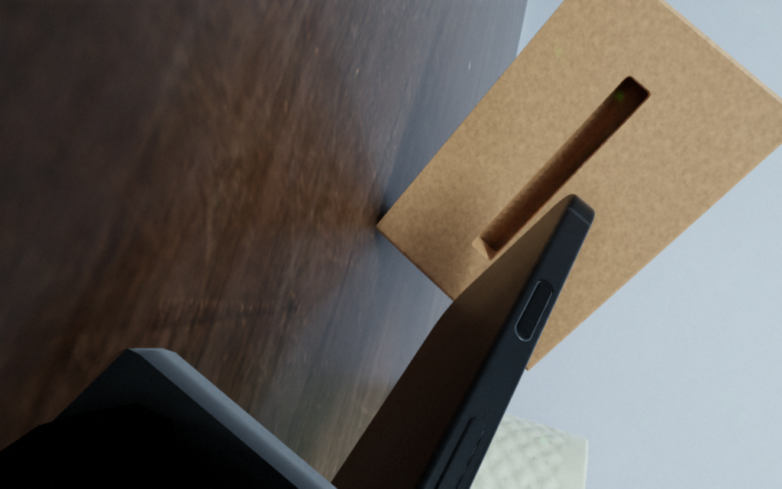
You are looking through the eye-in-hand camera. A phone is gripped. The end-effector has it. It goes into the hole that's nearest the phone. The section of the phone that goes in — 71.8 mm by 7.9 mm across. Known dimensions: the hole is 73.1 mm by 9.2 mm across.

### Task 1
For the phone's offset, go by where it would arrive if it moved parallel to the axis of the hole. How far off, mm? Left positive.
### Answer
8.6 mm

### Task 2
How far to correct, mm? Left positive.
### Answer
-8.6 mm

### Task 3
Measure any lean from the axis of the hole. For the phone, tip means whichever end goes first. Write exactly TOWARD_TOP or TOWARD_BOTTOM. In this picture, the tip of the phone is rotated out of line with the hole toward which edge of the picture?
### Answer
TOWARD_TOP

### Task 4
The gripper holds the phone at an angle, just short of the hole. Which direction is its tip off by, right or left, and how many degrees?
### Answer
Right, 10.1 degrees

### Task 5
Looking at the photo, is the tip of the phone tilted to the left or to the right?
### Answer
To the right.

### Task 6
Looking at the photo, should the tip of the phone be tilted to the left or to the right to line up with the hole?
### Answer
To the left.

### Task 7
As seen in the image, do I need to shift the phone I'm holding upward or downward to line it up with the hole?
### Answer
upward
